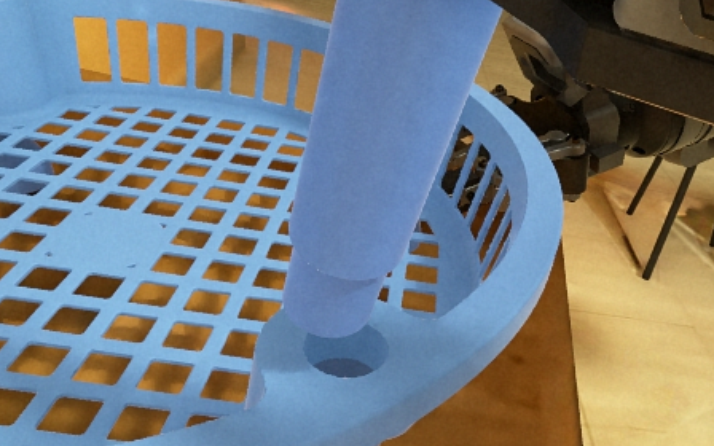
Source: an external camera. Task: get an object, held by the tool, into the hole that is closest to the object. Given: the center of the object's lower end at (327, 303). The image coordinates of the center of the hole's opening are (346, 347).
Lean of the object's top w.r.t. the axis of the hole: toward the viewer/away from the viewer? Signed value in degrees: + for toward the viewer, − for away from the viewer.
+13

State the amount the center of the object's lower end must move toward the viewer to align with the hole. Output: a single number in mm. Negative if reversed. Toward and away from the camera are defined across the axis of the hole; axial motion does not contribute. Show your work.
Lower end at (327, 303), hole at (346, 347)
Gap along the axis ≈ 16.6 mm
Pushed straight in, it lands at (321, 364)
Its miss has a component of 19.6 px toward the viewer
Scale that way ≈ 3.18 px/mm
Offset = 19.6 / 3.18 = 6.2 mm
Final answer: -6.2

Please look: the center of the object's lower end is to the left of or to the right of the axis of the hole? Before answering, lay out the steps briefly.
Lower end at (327, 303), hole at (346, 347)
Gap along the axis ≈ 16.6 mm
Pushed straight in, it lands at (321, 364)
Its miss has a component of 22.6 px to the left
Scale that way ≈ 4.64 px/mm
Offset = 22.6 / 4.64 = 4.9 mm
Final answer: Left

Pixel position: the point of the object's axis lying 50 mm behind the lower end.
(390, 98)

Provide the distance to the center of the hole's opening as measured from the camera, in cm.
14.7 cm

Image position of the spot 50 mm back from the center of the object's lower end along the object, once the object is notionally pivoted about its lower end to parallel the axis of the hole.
(350, 58)
